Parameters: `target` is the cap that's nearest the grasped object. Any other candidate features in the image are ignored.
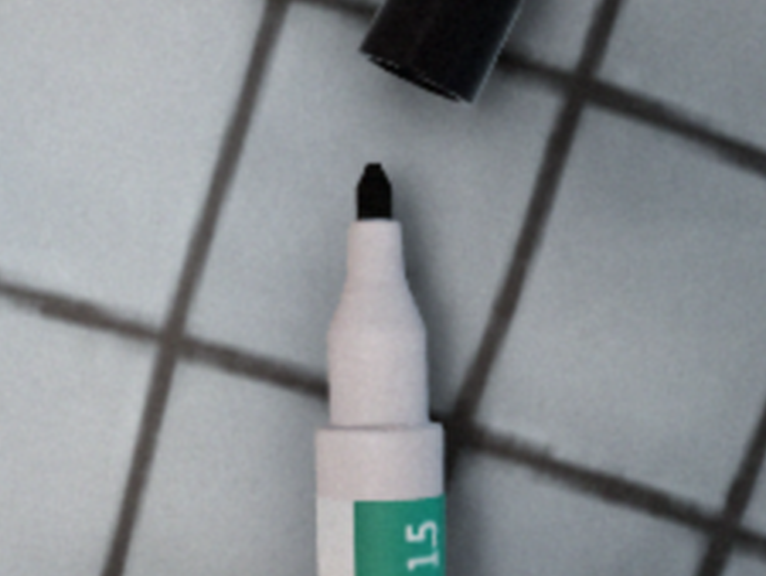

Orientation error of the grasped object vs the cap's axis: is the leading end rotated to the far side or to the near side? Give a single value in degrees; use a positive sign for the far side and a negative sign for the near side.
9
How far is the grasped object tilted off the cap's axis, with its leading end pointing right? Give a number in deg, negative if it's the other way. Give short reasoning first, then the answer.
Leading end at (373, 163)
30 mm back along its center line: (378, 413)
If it were straight, that would be at (265, 386)
The difference has a component of 112.0 px right
At about 8.31 px/mm, that's 112.0 / 8.31 = 13.5 mm
Its rear end leans asin(13.5 / 30) = 27° that way, so its leading end points left
Final answer: -27
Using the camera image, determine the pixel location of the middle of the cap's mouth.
(414, 79)
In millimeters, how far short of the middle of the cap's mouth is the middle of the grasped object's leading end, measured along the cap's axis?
11.2 mm
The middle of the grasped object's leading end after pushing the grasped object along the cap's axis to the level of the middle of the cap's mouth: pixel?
(415, 79)
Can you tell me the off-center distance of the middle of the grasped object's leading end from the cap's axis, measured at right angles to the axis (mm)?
0.5 mm
